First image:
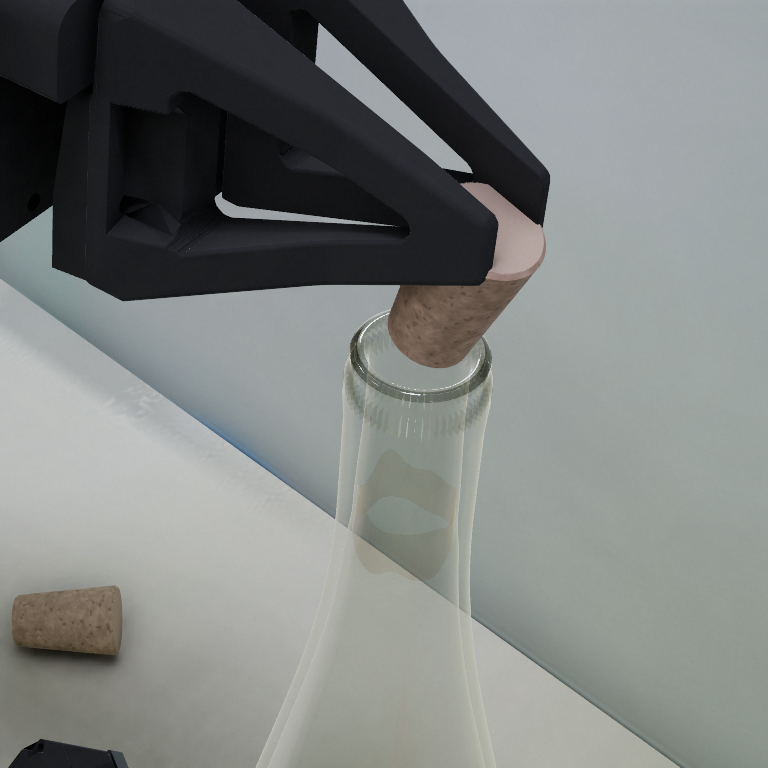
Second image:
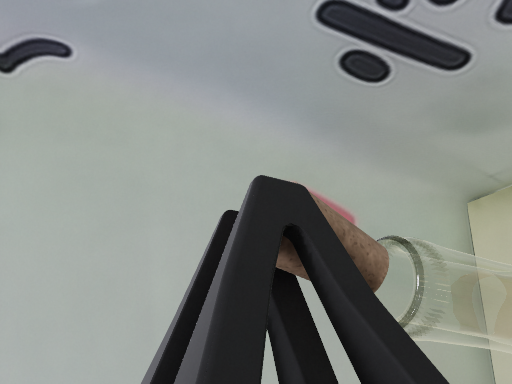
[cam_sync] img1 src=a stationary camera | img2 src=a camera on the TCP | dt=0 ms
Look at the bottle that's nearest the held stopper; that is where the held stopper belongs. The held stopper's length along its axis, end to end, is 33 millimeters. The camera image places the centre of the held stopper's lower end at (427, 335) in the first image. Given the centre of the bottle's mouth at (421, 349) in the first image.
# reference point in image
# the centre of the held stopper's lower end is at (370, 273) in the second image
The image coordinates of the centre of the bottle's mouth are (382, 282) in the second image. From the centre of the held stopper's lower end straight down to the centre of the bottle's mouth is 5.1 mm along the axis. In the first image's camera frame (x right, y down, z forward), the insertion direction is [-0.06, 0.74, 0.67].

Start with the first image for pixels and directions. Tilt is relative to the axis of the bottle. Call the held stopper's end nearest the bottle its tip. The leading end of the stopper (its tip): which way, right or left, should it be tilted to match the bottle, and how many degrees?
Right, 17°
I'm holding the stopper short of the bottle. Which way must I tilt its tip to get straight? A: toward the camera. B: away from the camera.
A
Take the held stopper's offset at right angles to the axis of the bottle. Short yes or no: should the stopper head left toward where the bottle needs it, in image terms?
Yes
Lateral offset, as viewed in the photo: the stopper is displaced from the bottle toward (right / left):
Right
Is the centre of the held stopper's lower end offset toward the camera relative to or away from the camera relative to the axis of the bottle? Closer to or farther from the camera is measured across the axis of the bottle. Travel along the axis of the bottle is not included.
toward
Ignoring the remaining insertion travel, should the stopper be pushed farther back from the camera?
Yes.
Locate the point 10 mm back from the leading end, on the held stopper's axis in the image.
(445, 304)
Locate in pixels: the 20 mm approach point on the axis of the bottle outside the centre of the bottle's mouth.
(429, 269)
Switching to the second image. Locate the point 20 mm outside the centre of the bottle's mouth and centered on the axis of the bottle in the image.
(326, 271)
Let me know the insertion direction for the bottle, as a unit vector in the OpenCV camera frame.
[0.86, 0.22, 0.45]
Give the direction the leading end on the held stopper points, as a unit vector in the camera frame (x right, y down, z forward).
[0.84, 0.48, 0.25]
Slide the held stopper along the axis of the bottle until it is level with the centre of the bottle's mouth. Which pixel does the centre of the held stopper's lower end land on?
(384, 276)
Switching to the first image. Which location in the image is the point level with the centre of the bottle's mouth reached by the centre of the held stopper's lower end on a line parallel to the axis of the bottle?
(425, 355)
